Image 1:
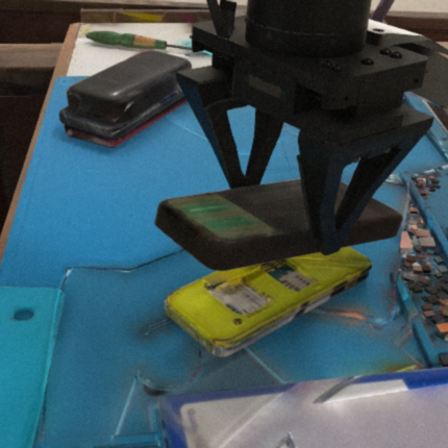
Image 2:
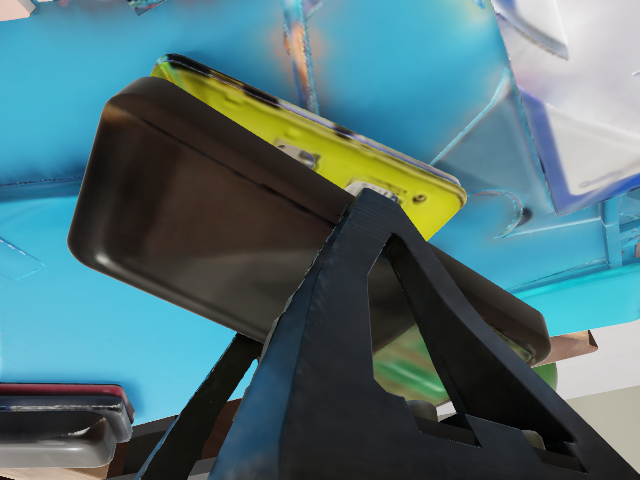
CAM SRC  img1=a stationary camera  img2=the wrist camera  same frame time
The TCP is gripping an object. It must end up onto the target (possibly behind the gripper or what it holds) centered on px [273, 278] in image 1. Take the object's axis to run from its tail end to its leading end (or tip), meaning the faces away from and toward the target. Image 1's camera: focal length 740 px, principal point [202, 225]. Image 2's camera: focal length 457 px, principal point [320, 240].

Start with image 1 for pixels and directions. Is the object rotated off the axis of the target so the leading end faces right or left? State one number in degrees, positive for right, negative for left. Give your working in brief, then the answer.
Leading end at [276, 227]
10 mm back along its center line: [280, 210]
If it were straight, that would be at [277, 212]
The difference has a component of 2.4 px right
At about 1.86 px/mm, that's 2.4 / 1.86 = 1.3 mm
Its tail end leans asin(1.3 / 10) = 7° that way, so its leading end points left
So: -7
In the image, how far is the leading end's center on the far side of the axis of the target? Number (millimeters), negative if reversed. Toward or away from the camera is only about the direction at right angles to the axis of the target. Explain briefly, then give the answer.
Image 1: leading end at [276, 227], target at [273, 278]
Image 2: leading end at [315, 272], target at [303, 192]
Let g be the gap along the axis, d the offset away from image 1's camera, and s the offset to the right in image 1
s ≈ -0.3 mm
In image 1 it looks 27.9 mm out along the axis: 0.8 g + 0.6 d = 27.9
In image 2 it looks 2.6 mm across the axis (right is positive): -0.97 d - 0.26 s = 2.6
Solving: g = 36.8 mm, d = -2.6 mm
So: -2.6
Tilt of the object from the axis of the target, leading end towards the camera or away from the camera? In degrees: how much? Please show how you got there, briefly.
If it were straight, the object would be seen about 57° from end-on
It's seen about 67° from end-on
Its tail end leans 67 - 57 = 10° away from the camera, so its leading end points towards the camera
So: Towards, 10°
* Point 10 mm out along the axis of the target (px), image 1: [274, 264]
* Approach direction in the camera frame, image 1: [-0.01, 0.84, 0.55]
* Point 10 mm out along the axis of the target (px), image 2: [304, 212]
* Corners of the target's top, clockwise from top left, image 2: [154, 58], [476, 194], [393, 274], [117, 190]
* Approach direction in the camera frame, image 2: [-0.06, -0.75, 0.66]
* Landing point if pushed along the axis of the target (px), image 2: [310, 191]
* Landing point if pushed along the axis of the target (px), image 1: [272, 281]
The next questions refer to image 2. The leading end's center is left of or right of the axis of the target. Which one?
Right
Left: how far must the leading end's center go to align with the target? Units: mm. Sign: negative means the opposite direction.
2.6
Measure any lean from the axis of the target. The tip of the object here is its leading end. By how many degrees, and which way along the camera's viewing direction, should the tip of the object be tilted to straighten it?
5° toward the camera
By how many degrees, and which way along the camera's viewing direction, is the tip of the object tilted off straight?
5° away from the camera
